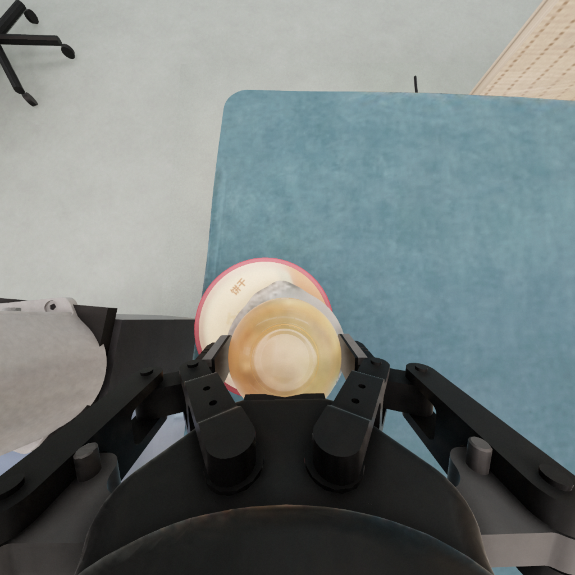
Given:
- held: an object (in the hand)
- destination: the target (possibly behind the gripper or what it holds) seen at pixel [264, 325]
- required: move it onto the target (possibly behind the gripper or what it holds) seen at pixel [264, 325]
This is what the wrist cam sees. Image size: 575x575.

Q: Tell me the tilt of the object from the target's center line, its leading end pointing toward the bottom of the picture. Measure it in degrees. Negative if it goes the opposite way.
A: +2
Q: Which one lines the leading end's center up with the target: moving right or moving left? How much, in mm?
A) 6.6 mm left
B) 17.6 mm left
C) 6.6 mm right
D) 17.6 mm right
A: B
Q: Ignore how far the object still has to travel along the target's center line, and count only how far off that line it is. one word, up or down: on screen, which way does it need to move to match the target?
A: up
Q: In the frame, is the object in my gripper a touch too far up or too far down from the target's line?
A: down
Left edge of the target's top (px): [193, 325]
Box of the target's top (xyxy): [194, 257, 334, 400]
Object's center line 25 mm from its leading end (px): [284, 344]
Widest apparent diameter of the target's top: 144 px
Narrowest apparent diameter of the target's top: 139 px
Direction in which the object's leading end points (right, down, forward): [0.00, 0.19, 0.98]
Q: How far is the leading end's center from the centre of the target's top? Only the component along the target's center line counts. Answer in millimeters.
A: Can't tell exactly when looking along the axis: roughly 10 to 29 mm. A look from the side would help.
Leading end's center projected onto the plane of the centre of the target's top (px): [284, 340]
